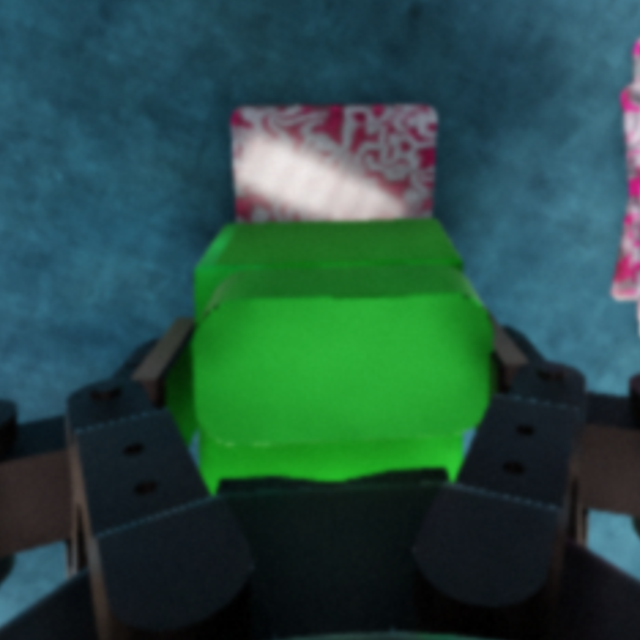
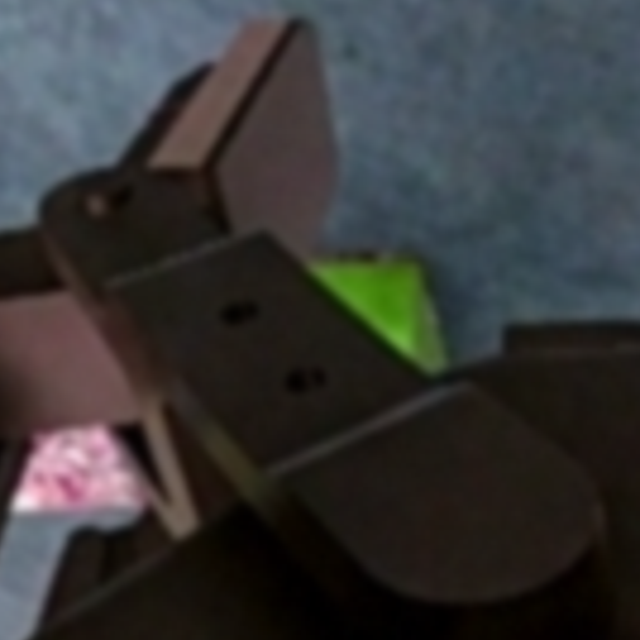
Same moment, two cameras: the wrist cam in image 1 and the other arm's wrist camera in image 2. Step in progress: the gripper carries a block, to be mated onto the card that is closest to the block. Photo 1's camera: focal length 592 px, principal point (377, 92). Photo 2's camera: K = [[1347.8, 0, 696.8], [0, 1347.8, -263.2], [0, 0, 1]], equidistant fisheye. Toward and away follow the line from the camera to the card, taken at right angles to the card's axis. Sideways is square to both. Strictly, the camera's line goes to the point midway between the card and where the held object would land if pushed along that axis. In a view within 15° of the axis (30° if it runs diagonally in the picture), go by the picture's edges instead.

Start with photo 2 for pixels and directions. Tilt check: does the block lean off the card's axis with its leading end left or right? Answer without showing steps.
Left

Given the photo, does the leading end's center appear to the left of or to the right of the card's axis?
Left

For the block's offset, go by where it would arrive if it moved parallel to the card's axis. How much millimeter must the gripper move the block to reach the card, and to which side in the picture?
7 mm to the right

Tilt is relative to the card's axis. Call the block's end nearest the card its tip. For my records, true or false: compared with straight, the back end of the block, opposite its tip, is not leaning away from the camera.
False

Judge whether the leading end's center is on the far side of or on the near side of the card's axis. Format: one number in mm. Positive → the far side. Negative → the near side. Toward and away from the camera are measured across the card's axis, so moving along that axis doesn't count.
-19

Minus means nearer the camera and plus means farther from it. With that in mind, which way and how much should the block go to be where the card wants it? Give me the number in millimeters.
+19 mm
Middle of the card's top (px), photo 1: (335, 246)
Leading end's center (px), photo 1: (333, 327)
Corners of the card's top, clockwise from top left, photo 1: (229, 105), (438, 104), (425, 365), (243, 373)
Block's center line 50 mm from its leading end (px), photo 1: (331, 437)
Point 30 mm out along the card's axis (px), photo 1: (337, 309)
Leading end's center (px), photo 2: (335, 339)
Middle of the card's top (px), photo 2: (351, 373)
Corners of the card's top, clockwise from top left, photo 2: (228, 253), (423, 252), (468, 479), (290, 477)
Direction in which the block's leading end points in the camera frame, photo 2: [-0.07, -0.41, 0.91]
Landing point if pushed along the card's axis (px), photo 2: (341, 319)
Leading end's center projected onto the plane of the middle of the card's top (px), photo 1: (333, 305)

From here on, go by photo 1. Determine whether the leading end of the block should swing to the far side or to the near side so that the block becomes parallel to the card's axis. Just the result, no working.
Near side

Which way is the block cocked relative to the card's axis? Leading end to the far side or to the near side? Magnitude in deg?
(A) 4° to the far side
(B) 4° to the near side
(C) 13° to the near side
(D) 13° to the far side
D
